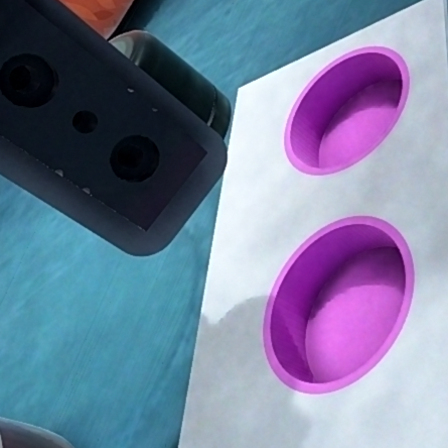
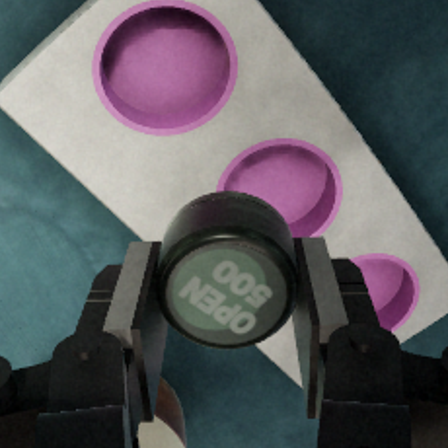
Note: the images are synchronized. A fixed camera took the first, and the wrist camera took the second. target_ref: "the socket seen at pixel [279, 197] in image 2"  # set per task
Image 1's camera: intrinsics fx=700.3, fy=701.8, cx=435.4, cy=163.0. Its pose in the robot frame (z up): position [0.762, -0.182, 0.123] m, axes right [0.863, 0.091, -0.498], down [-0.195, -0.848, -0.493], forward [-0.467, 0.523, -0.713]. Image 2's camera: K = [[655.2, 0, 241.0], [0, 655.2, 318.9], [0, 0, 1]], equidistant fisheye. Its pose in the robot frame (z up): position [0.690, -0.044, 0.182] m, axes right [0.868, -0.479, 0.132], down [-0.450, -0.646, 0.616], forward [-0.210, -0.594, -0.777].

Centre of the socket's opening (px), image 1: (335, 299)
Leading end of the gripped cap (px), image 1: (171, 158)
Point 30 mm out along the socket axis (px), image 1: (226, 234)
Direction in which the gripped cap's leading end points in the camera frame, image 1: [0.55, 0.57, 0.61]
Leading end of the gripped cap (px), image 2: (228, 250)
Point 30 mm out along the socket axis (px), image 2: (302, 255)
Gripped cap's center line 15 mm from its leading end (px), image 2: (227, 285)
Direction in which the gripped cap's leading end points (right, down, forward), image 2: [-0.01, -0.58, 0.82]
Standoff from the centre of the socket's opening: 35.6 mm
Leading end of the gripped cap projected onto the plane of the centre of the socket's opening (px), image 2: (213, 181)
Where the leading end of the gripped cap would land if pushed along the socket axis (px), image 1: (298, 241)
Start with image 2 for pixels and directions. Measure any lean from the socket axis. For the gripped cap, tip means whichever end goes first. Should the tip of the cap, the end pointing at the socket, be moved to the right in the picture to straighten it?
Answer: No
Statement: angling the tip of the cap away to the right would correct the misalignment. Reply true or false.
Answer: false
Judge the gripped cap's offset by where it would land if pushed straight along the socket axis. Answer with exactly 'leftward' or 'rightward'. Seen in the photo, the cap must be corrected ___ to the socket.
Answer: rightward
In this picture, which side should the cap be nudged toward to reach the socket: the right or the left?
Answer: It should be nudged toward the right.
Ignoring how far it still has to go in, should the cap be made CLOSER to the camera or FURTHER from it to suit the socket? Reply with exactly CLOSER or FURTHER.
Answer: FURTHER
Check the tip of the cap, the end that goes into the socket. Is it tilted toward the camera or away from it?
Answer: Away from it
